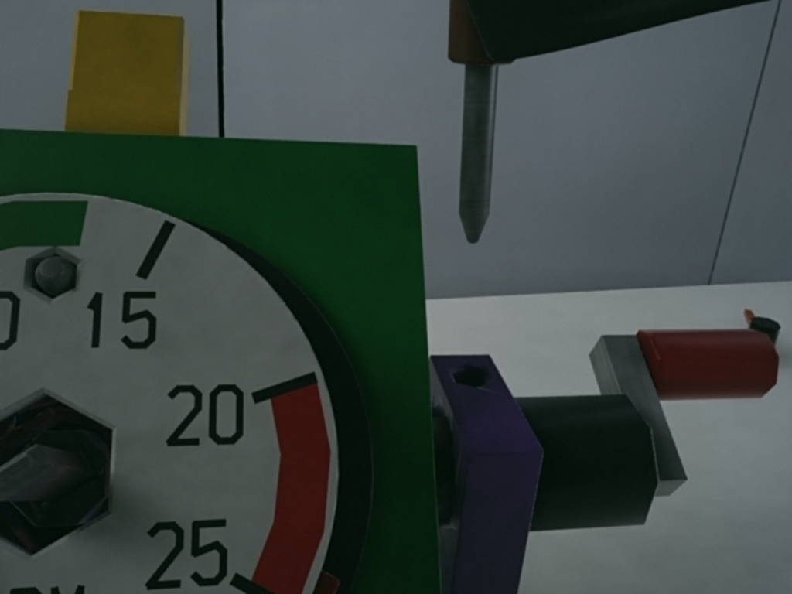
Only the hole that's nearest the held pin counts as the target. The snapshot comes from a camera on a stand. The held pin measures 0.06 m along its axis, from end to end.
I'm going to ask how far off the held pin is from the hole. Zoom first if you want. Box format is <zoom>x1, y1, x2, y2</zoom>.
<zoom>270, 10, 660, 400</zoom>
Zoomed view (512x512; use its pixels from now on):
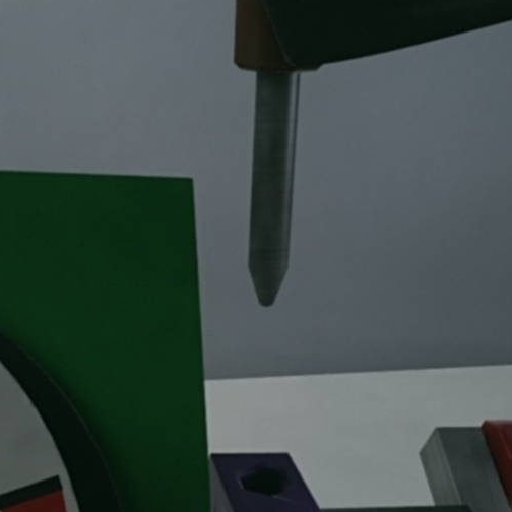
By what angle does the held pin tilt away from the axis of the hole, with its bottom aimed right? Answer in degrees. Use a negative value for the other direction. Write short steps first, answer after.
Bottom at (266, 305)
30 mm back along its center line: (276, 99)
If it were straight, that would be at (290, 100)
The difference has a component of 13.6 px left
At about 7.25 px/mm, that's 13.6 / 7.25 = 1.9 mm
Its back end leans asin(1.9 / 30) = 4° that way, so its bottom points right
So: 4
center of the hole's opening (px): (263, 479)
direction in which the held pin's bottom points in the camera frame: [-0.01, 0.92, 0.39]
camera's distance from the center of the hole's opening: 15.8 cm
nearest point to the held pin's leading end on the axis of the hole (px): (284, 308)
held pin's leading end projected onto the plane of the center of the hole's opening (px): (245, 476)
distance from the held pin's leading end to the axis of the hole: 2.9 mm
